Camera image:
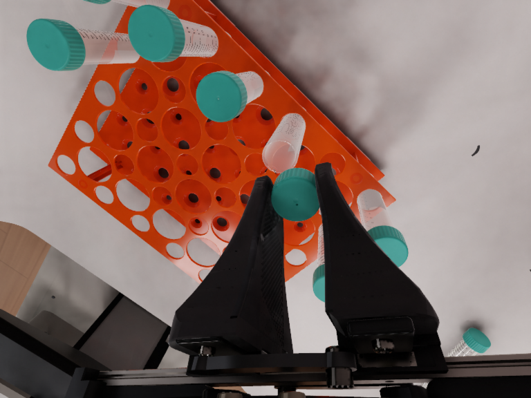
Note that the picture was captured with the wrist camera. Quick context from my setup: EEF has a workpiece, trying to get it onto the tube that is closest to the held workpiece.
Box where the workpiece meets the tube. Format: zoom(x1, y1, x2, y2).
zoom(240, 110, 360, 230)
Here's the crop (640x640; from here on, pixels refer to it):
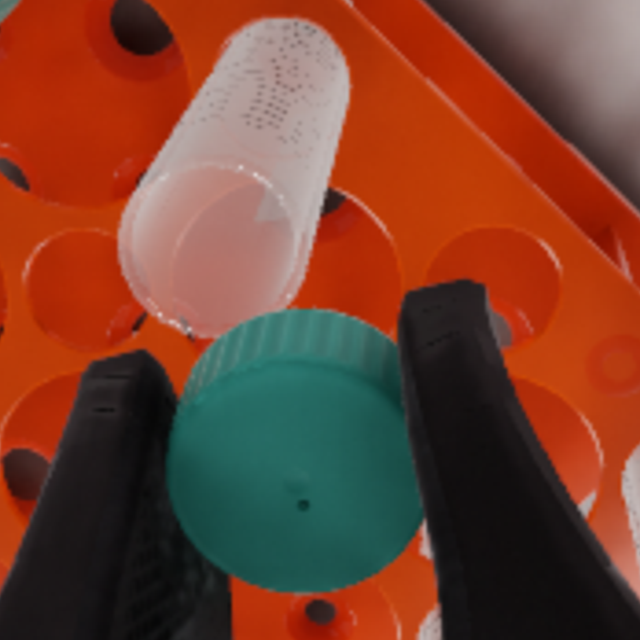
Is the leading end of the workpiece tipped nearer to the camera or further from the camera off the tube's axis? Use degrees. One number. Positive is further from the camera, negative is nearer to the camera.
0
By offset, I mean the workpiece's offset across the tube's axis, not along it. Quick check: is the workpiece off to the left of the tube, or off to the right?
It's off to the right.
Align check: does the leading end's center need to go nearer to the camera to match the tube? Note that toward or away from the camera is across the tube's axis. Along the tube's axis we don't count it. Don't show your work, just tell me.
yes
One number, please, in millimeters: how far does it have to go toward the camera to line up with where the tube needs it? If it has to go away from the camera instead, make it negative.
+9.5 mm
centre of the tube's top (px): (212, 248)
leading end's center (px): (305, 426)
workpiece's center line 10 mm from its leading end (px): (296, 479)
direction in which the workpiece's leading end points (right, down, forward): [0.16, -0.44, 0.88]
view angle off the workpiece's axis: 25 deg
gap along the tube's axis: 9.4 mm
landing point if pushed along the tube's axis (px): (313, 384)
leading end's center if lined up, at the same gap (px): (196, 283)
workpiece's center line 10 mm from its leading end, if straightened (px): (294, 478)
